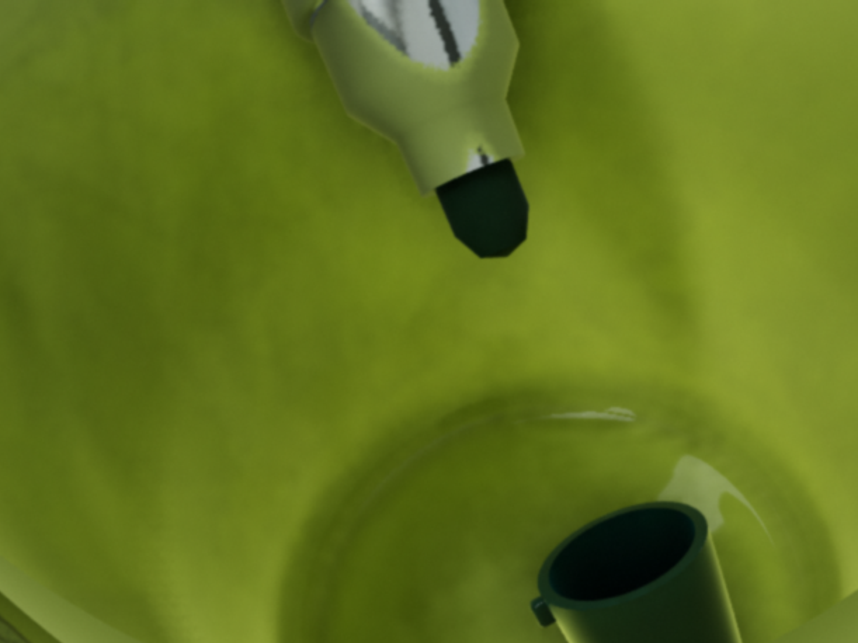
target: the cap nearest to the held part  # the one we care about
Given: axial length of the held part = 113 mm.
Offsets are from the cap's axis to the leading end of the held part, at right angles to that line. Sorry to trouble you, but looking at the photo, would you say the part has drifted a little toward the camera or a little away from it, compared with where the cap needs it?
toward

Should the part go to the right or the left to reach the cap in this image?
The left

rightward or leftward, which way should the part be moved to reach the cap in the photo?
leftward

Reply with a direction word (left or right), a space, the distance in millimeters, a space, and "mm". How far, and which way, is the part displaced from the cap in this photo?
right 0.9 mm
